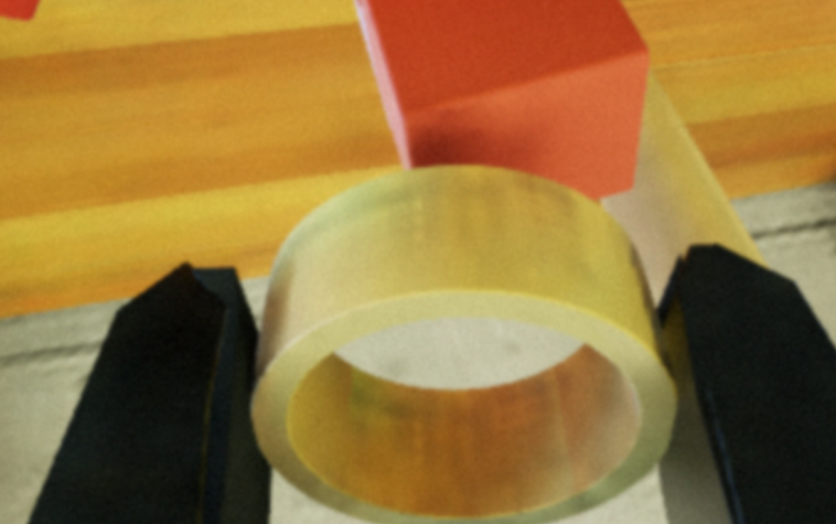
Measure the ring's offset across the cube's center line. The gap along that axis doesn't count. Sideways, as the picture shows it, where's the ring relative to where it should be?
Too far left
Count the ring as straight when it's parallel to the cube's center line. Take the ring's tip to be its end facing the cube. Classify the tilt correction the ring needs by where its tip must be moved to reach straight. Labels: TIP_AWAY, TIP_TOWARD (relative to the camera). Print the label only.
TIP_TOWARD
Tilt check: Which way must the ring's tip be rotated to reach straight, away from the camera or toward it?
The tip must be rotated 14° toward the camera.
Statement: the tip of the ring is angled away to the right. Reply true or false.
true
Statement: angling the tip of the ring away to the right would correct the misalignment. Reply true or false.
false
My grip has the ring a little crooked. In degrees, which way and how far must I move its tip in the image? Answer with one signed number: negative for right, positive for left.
11°
